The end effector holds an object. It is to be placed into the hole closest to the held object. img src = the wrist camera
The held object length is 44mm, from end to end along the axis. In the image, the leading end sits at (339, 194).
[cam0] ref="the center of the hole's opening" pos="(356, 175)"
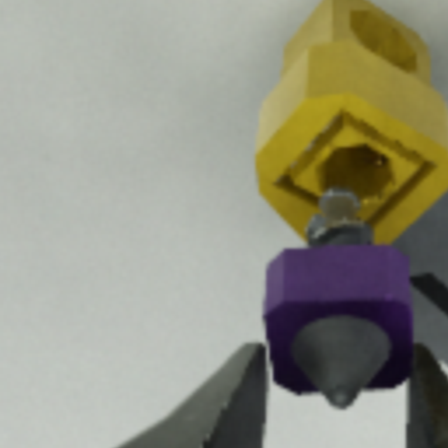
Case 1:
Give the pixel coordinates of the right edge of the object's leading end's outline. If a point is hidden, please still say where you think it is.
(357, 194)

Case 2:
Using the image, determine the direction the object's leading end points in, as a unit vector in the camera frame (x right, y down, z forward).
[-0.06, -0.65, 0.76]

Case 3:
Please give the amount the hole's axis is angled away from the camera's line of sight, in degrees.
40 degrees

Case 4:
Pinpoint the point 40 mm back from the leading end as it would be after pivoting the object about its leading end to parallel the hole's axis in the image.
(335, 382)

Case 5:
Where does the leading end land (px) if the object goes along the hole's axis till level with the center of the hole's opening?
(339, 189)

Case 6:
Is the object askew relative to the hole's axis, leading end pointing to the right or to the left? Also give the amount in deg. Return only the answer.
left, 1 degree

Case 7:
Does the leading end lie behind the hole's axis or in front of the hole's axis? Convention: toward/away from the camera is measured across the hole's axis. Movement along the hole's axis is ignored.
behind

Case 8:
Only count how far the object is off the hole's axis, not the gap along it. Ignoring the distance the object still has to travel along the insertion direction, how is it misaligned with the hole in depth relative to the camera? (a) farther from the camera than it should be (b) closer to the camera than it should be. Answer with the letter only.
a

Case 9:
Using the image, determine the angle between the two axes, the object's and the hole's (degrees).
1 degree

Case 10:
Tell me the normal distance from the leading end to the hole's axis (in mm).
4 mm
